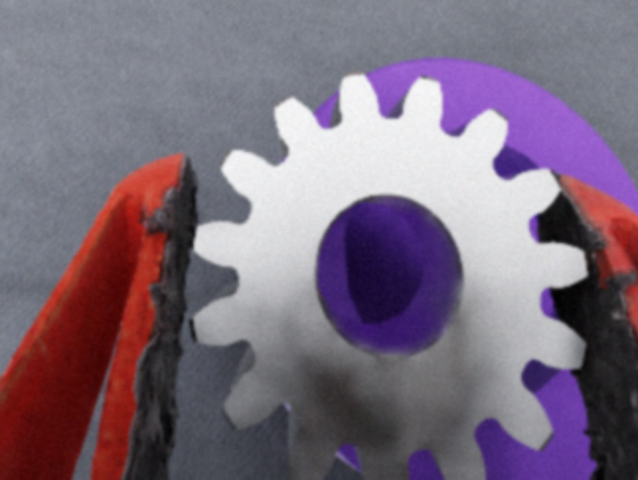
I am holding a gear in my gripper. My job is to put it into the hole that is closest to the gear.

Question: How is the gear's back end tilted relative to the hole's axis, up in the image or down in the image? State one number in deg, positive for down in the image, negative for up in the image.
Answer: 5
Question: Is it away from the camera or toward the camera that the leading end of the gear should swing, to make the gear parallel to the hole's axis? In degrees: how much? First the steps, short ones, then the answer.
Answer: Leading end at [367, 261]
20 mm back along its center line: [383, 270]
If it were straight, that would be at [403, 242]
The difference has a component of 27.6 px toward the camera
At about 8.61 px/mm, that's 27.6 / 8.61 = 3.2 mm
Its back end leans asin(3.2 / 20) = 9° that way, so its leading end points away from the camera
Answer: toward, 9°
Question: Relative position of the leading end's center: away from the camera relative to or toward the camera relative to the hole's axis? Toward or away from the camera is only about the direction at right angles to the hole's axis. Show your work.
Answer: Leading end at [367, 261], hole at [468, 257]
Gap along the axis ≈ 26.3 mm
Pushed straight in, it lands at [335, 278]
Its miss has a component of 131.5 px toward the camera
Scale that way ≈ 5.75 px/mm
Offset = 131.5 / 5.75 = 22.9 mm
Answer: toward
